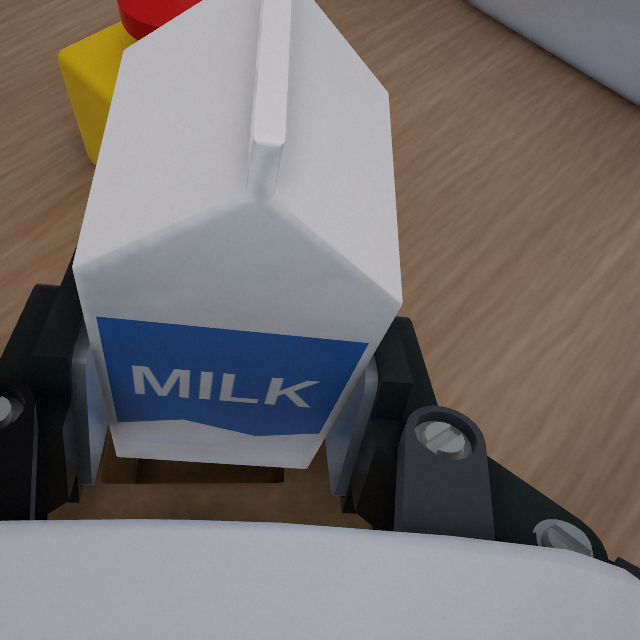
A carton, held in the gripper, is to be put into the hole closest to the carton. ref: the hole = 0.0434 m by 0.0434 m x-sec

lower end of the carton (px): (221, 377)
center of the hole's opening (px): (200, 398)
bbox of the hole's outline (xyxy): [100, 324, 287, 483]
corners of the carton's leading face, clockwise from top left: (143, 293), (310, 310), (307, 470), (115, 458)
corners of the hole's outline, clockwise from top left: (124, 324), (287, 325), (287, 482), (100, 483)
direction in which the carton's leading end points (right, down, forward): [-0.19, 0.49, 0.85]
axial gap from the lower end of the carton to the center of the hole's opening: 12.5 mm
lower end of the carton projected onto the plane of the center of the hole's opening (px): (224, 399)
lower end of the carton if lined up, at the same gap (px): (196, 376)
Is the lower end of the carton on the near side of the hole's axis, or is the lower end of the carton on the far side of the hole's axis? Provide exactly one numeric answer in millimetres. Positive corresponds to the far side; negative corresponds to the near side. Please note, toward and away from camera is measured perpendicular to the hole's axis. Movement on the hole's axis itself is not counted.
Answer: -1.5
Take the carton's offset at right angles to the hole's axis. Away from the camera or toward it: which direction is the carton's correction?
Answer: Away from the camera.
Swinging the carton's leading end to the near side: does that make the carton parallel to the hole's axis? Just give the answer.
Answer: yes
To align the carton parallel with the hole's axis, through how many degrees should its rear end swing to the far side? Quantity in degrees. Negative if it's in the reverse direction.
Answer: 3.2
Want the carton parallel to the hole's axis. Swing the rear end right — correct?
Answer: no
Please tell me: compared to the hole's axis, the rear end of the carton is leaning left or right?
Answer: right
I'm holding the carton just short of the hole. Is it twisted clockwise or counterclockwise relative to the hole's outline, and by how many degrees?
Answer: Clockwise, 1.7 degrees.
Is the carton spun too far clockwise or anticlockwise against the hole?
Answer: clockwise
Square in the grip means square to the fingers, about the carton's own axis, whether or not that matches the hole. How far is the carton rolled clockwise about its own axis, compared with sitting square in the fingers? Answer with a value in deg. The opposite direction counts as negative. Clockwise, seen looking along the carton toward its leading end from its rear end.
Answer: 0.8
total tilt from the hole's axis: 7.2°
